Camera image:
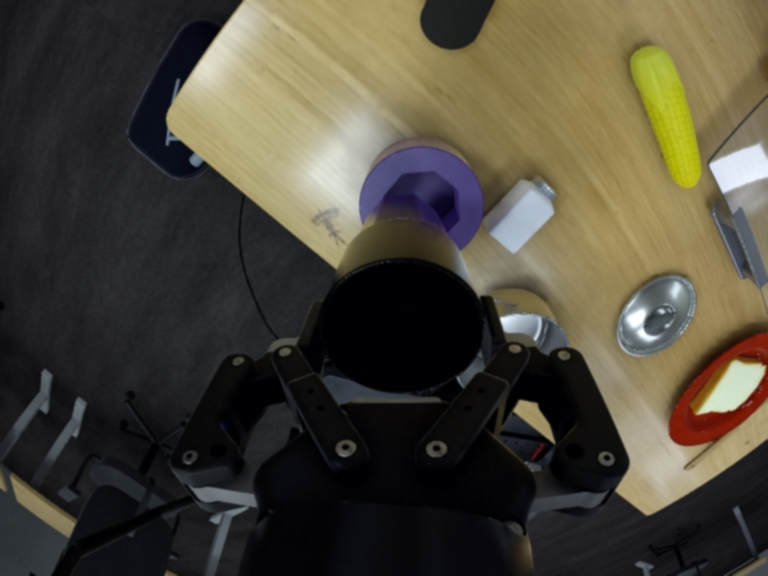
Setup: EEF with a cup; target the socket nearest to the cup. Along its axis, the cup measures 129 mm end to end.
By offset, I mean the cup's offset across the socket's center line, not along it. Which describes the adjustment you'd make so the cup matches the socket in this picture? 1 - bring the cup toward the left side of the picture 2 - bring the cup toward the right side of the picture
2
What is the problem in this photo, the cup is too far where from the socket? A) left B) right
A
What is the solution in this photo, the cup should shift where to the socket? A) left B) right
B
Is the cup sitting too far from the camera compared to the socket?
Yes
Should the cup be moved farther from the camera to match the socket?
No
